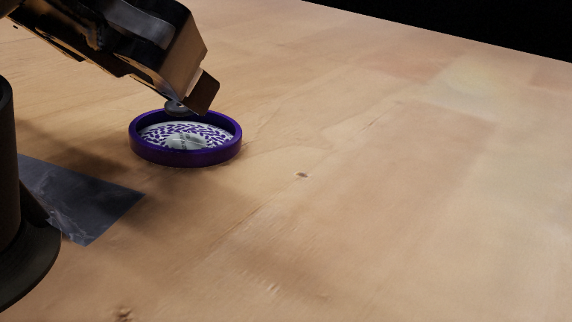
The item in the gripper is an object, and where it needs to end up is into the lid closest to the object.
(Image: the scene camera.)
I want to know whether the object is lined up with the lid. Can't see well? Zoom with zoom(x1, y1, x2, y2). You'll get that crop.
zoom(80, 70, 270, 260)
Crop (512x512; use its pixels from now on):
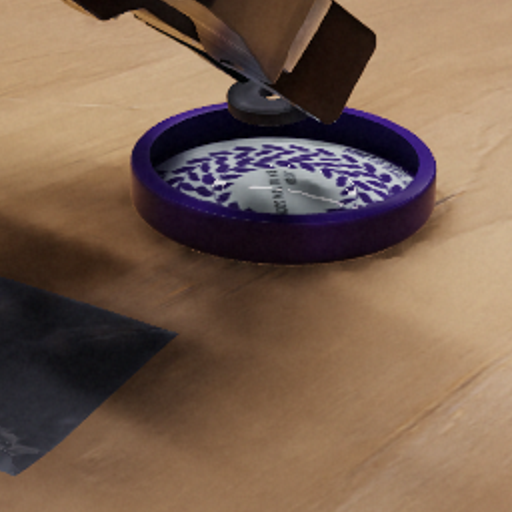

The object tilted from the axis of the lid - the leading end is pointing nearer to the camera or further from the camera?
further

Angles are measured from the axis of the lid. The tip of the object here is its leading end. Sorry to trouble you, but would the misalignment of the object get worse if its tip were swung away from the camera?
Yes

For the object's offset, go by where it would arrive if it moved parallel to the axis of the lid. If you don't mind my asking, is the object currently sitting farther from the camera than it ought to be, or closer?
closer

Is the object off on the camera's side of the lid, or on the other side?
the camera's side

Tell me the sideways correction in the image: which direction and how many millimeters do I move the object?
Right, 2.4 mm

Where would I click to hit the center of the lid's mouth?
(286, 156)

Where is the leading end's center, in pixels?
(276, 103)

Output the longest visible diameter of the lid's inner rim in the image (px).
270 px

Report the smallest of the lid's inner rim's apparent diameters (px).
111 px

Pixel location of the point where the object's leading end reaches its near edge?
(276, 126)

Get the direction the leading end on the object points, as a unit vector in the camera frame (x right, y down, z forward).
[0.01, 0.83, 0.55]

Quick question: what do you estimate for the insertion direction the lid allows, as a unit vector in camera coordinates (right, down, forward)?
[-0.11, 0.88, 0.46]

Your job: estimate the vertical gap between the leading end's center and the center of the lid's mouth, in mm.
14.0 mm

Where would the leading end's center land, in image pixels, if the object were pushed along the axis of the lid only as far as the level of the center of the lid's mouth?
(275, 163)

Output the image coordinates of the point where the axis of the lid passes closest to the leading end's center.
(288, 96)

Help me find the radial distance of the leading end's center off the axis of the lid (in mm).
4.6 mm
